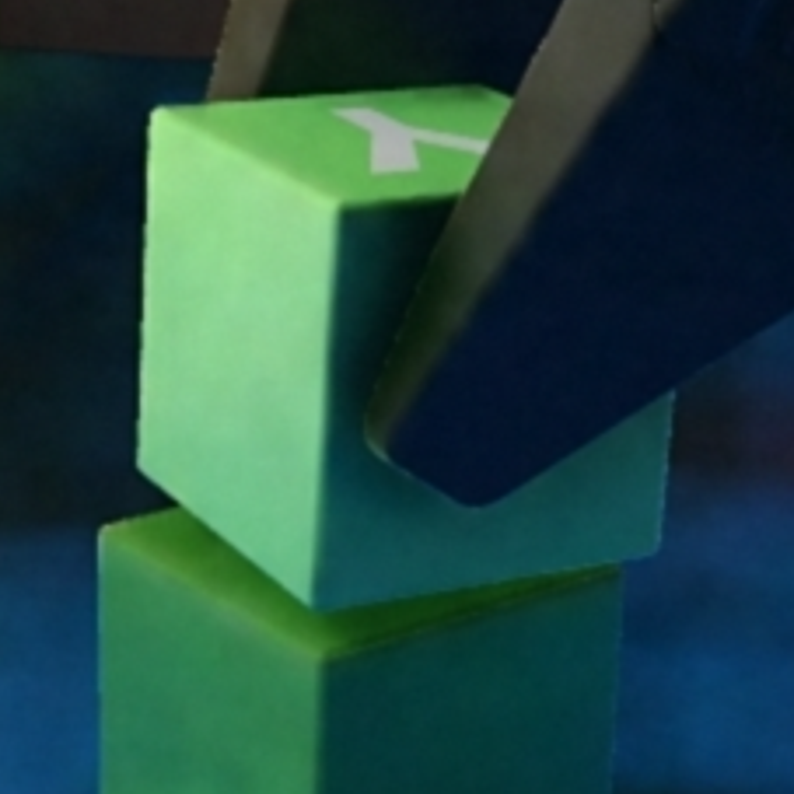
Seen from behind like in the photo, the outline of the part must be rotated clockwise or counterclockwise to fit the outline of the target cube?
counterclockwise
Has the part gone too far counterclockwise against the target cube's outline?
No
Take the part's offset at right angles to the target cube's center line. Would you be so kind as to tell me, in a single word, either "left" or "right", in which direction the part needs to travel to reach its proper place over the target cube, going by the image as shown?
left
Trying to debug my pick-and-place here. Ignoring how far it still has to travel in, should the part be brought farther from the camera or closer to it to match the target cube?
Farther
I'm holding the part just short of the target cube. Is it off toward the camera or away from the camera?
It's off toward the camera.
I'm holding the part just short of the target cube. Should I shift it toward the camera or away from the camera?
I should shift it away from the camera.
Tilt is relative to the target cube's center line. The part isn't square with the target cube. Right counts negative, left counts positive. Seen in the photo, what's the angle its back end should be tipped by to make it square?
2°
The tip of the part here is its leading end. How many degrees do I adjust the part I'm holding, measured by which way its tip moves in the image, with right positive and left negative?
2°
